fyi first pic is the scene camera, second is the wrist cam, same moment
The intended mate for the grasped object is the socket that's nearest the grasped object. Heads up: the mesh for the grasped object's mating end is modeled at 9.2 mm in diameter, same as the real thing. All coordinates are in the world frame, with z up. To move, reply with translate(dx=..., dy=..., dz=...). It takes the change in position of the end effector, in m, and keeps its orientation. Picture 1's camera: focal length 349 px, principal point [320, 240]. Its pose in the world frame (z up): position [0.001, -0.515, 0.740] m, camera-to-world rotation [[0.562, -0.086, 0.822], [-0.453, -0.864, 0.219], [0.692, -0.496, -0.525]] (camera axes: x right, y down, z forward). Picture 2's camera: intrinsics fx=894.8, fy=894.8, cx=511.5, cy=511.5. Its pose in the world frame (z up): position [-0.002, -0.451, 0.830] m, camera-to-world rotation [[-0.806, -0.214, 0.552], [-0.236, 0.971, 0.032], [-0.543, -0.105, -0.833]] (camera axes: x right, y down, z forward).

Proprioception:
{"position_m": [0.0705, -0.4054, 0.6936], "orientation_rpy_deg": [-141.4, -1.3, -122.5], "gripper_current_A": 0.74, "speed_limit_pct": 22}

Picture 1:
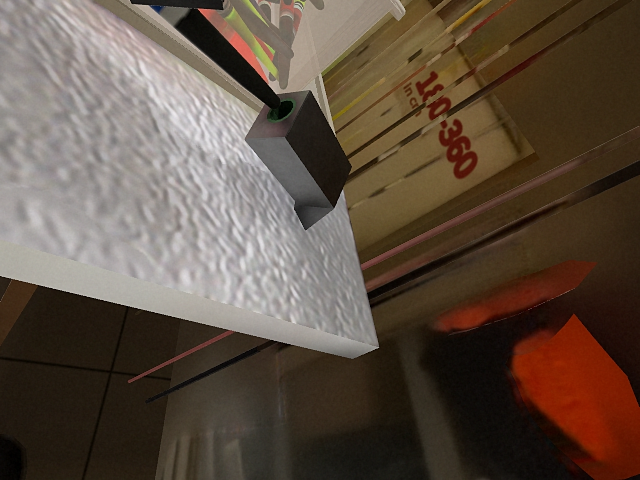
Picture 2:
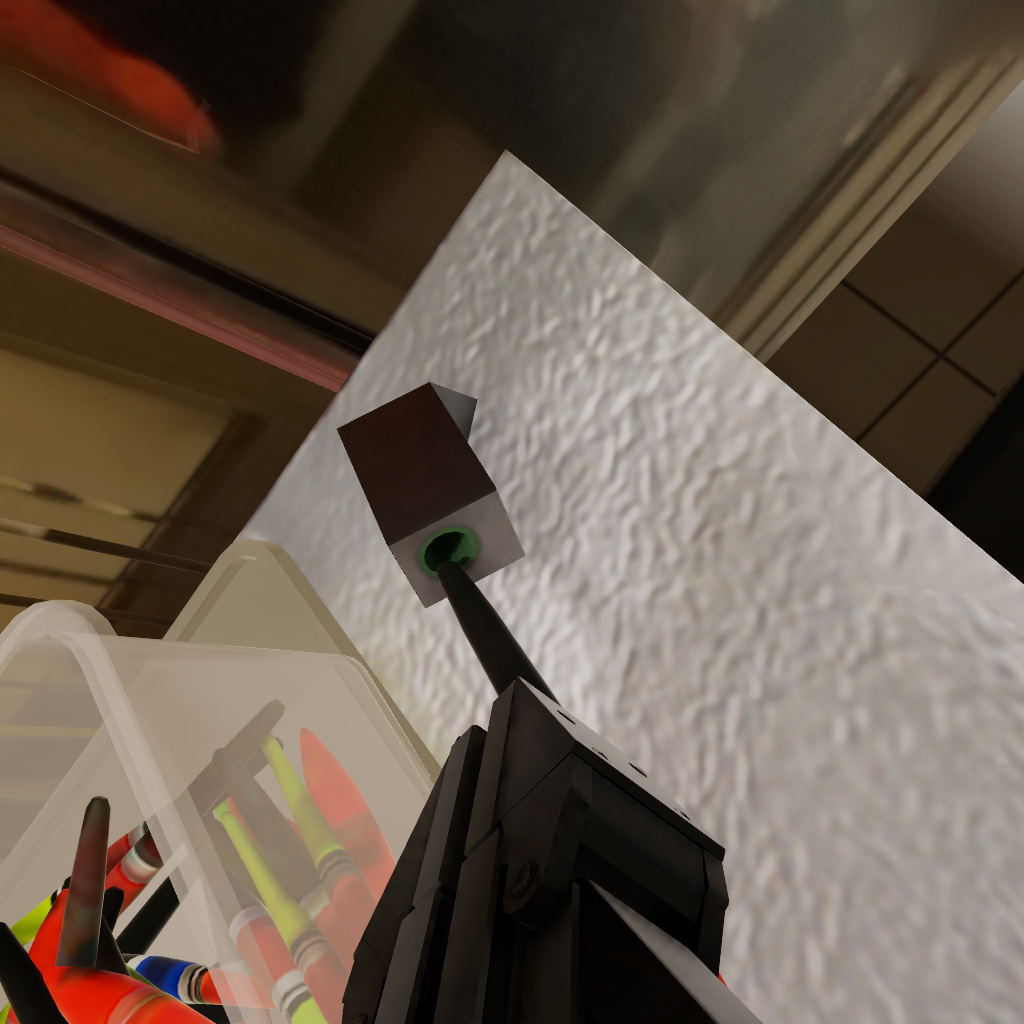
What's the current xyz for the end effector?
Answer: [0.0705, -0.4054, 0.6936]
